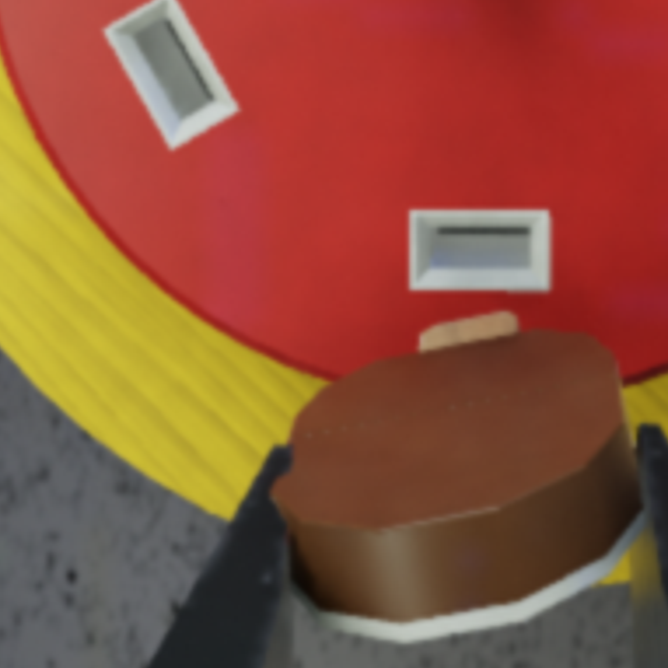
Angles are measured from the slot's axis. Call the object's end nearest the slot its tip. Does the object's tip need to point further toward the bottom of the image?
Yes

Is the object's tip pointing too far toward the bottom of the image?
No

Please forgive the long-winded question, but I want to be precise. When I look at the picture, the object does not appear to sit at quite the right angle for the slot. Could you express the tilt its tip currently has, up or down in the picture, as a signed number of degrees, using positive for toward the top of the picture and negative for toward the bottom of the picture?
+5°

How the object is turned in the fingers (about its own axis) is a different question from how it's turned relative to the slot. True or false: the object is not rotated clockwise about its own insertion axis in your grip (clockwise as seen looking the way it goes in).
True

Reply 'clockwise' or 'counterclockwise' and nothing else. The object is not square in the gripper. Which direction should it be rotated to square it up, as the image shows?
clockwise

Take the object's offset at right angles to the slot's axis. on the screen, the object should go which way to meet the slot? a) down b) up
b

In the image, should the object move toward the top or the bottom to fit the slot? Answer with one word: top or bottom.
top

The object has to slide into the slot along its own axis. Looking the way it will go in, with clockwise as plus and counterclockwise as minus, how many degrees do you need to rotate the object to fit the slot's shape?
+12°

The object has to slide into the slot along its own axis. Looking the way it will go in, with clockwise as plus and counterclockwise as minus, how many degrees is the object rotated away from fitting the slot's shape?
-12°

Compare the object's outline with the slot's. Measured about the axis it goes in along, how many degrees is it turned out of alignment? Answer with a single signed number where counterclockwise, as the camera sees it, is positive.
+12 degrees
